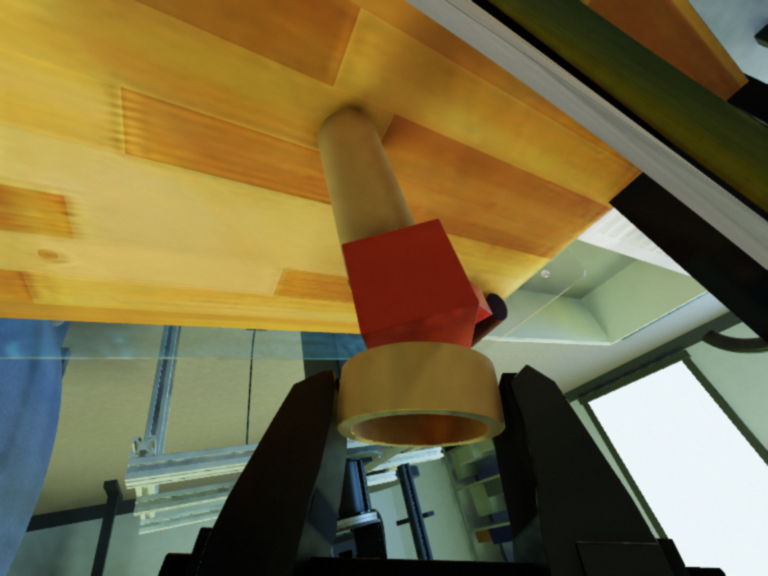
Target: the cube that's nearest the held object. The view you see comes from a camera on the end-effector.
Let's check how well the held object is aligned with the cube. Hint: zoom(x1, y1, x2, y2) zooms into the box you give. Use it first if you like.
zoom(210, 240, 500, 530)
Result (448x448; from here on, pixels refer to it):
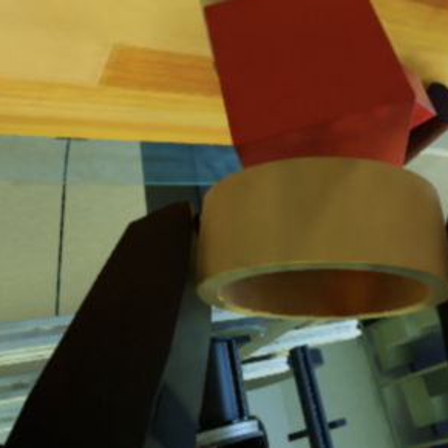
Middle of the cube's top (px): (329,162)

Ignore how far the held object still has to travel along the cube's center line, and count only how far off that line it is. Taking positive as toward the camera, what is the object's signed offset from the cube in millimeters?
-4.8 mm
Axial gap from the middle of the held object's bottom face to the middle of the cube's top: 5.5 mm
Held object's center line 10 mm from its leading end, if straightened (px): (336,264)
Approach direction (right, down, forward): [-0.23, -0.79, 0.57]
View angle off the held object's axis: 69.3 degrees
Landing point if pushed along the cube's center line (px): (310,179)
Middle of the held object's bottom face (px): (319,207)
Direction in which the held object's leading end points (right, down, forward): [0.01, -0.82, 0.58]

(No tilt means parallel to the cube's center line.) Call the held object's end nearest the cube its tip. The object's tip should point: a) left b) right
a

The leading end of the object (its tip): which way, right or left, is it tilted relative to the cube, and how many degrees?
Right, 13.9°
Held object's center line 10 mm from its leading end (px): (321,265)
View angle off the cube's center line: 66.3 degrees
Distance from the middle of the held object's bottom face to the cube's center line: 6.3 mm
